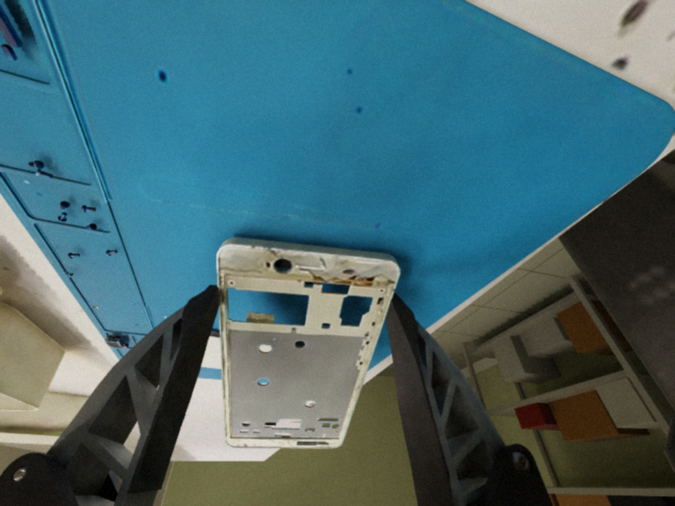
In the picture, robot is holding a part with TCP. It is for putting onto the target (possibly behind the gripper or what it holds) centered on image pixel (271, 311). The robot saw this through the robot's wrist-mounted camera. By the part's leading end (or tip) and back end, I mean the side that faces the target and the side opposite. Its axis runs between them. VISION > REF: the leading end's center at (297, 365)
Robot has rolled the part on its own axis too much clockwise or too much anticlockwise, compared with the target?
anticlockwise
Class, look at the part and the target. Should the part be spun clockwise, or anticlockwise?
clockwise
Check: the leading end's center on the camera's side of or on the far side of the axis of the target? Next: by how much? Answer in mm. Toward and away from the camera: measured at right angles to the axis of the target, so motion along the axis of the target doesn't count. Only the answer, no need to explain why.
1.8 mm to the far side
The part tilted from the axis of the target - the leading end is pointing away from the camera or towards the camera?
Away
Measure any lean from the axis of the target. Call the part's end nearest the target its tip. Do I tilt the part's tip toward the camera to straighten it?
Yes.
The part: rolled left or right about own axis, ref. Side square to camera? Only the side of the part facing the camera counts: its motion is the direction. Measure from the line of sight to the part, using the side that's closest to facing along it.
Right
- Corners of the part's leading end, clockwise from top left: (219, 234), (401, 254), (341, 439), (227, 438)
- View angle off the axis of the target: 63°
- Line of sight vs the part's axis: 52°
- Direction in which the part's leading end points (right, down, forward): [-0.08, -0.50, 0.86]
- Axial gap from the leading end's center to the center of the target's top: 29.0 mm
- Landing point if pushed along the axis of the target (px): (300, 315)
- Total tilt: 21°
